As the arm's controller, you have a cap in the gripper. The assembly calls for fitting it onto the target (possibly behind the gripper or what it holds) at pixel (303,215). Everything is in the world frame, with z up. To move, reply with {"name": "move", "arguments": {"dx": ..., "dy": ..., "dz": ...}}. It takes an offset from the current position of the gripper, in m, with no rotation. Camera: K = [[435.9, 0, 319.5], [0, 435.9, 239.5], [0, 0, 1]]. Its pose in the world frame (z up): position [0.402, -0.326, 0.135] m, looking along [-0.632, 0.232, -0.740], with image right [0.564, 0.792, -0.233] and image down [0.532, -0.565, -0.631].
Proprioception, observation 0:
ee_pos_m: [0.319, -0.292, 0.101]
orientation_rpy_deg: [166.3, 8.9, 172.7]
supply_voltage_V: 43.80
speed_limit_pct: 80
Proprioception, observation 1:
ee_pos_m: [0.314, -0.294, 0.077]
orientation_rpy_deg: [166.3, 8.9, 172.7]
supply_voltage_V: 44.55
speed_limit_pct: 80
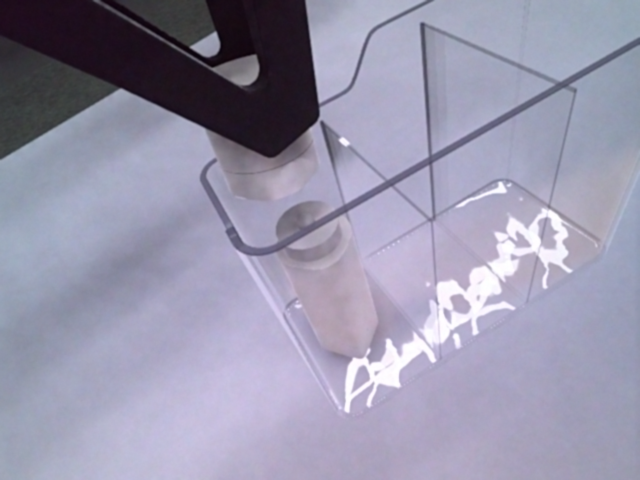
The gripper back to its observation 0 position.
{"name": "move", "arguments": {"dx": 0.005, "dy": 0.002, "dz": 0.024}}
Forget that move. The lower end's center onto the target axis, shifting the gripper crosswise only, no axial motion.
{"name": "move", "arguments": {"dx": 0.001, "dy": 0.003, "dz": 0.000}}
